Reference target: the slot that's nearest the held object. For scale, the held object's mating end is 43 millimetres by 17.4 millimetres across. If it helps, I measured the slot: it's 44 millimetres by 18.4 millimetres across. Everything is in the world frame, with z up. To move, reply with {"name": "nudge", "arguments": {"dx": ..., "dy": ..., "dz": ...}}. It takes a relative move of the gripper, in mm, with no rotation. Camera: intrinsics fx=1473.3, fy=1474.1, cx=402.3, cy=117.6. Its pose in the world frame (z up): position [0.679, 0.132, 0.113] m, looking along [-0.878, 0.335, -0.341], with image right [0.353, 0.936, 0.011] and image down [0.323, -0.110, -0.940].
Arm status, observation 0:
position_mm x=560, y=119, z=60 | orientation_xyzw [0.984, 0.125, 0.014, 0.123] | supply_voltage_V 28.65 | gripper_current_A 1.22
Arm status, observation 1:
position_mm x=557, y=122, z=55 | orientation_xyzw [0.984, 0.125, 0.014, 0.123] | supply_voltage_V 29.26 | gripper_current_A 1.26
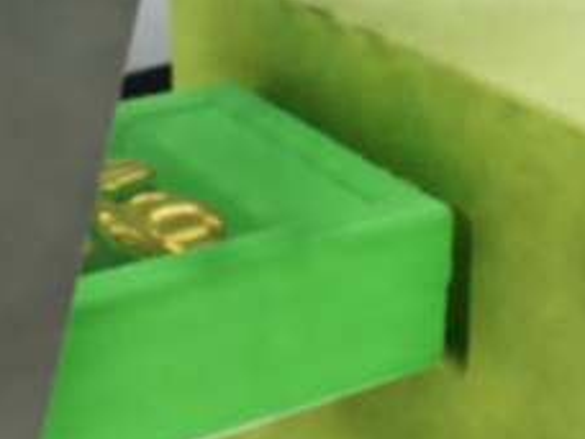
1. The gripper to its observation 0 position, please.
{"name": "nudge", "arguments": {"dx": 3, "dy": -3, "dz": 5}}
